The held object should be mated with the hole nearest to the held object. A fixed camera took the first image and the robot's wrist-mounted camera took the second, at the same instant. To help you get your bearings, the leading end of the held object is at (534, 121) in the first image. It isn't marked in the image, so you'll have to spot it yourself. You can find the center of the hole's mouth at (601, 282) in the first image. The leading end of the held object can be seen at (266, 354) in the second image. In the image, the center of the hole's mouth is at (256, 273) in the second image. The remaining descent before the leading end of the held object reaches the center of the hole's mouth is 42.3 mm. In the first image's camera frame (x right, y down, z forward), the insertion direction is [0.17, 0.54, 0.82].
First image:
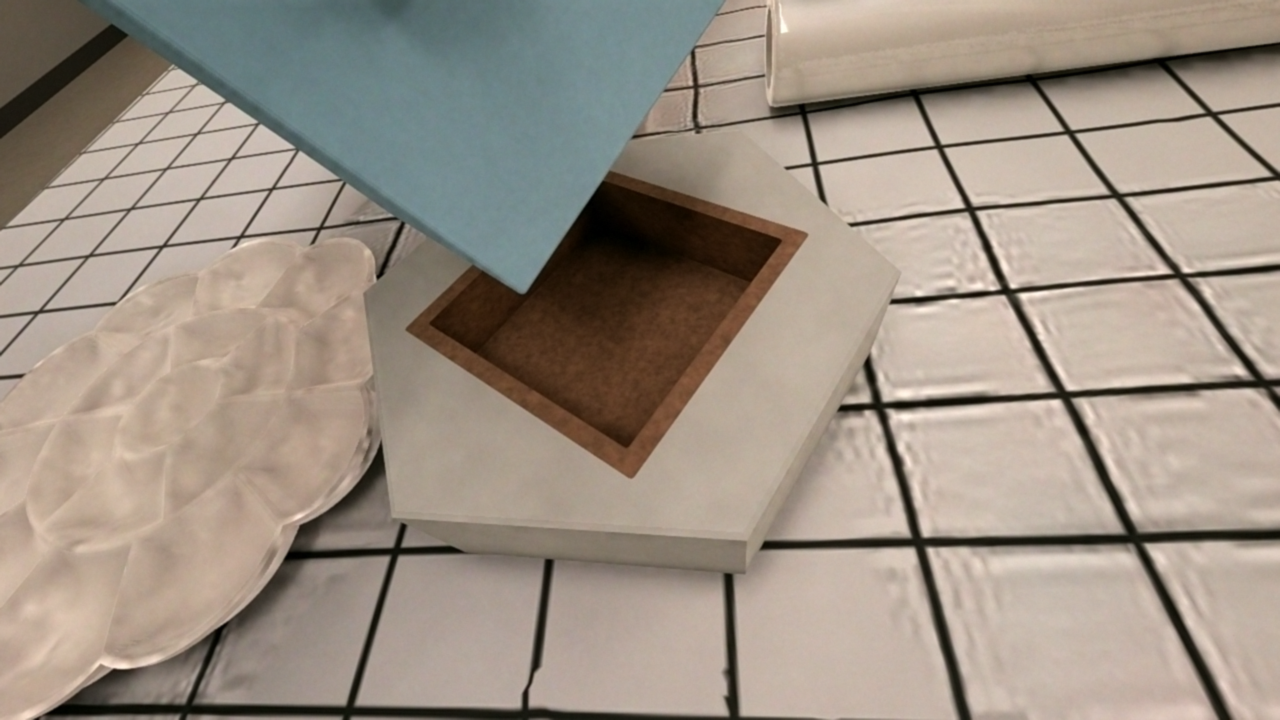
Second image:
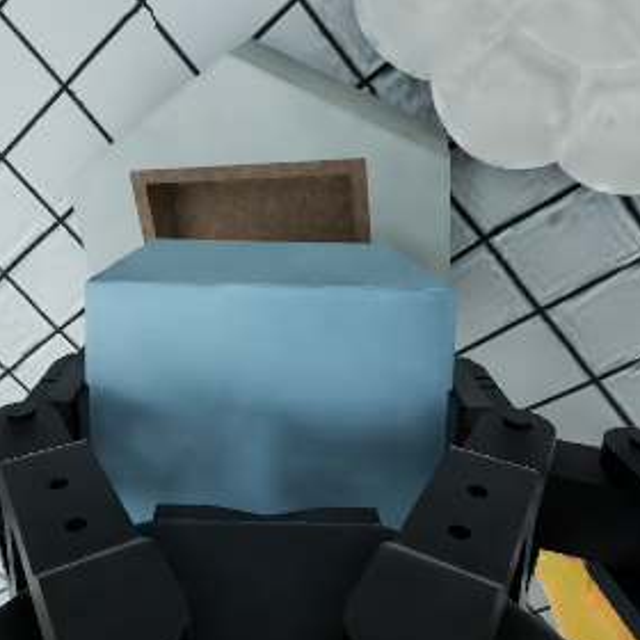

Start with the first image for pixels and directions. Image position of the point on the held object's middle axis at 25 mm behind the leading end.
(444, 20)
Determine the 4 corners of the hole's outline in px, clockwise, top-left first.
(427, 323), (584, 173), (783, 239), (628, 449)
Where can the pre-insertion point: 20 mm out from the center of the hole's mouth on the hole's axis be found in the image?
(583, 228)
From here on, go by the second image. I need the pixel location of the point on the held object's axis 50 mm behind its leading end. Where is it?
(267, 419)
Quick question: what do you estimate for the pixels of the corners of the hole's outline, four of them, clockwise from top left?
(144, 183), (351, 173), (363, 359), (179, 354)
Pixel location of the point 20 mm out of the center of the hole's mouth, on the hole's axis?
(243, 300)
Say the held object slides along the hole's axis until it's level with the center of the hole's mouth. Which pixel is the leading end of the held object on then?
(290, 288)
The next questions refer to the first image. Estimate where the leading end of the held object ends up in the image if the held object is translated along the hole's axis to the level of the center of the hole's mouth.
(583, 254)
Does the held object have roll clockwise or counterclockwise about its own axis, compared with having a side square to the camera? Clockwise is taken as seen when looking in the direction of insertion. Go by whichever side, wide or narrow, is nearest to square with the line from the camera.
counterclockwise
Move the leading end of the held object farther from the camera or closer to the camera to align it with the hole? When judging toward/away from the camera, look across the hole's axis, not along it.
closer
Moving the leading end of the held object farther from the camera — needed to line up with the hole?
no
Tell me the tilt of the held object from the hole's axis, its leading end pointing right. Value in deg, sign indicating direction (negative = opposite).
21.9
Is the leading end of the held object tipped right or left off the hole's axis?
right
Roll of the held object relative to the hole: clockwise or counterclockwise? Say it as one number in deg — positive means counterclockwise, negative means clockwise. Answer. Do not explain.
-6.4
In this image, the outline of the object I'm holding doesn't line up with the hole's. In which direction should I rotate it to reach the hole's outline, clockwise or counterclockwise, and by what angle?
Counterclockwise, 6.4°.
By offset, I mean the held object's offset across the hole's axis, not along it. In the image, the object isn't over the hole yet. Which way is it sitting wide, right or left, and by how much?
Left, 2.3 mm
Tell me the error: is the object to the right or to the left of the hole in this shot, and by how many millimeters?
To the left, 2.3 millimeters
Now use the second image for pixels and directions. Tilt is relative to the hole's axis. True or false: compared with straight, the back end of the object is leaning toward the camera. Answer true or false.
true
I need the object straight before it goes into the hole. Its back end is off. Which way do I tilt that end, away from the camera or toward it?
Away from the camera.
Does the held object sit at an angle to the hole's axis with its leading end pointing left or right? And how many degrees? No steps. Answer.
left, 4.6 degrees
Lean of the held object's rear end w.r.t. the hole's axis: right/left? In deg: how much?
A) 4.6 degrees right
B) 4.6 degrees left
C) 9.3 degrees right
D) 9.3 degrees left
A
